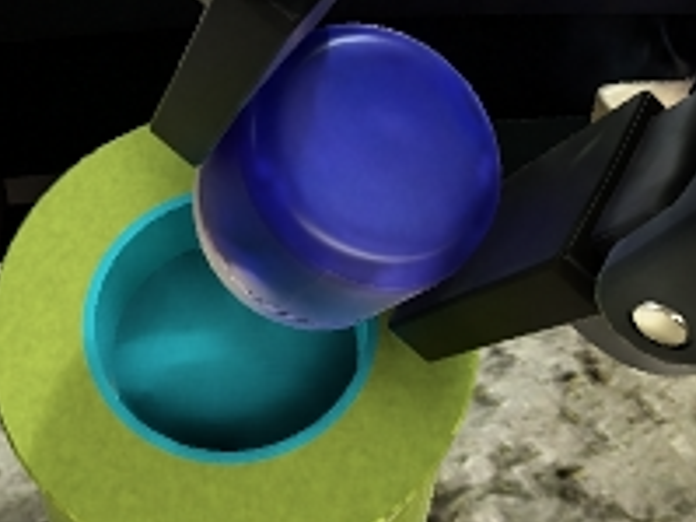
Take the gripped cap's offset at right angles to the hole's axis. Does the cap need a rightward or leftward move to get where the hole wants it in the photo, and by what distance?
Leftward, 10.7 mm
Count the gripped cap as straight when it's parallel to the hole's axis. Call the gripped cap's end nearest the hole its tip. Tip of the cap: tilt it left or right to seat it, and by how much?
Right by 17°
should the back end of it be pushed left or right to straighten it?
left
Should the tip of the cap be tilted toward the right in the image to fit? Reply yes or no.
yes
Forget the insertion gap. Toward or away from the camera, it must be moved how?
Toward the camera
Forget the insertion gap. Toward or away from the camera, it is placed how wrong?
Too far away from the camera
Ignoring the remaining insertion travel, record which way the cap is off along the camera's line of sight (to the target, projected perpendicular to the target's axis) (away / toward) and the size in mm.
Away, 11.1 mm
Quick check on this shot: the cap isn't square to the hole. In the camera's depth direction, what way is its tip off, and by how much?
Away from the camera, 11°
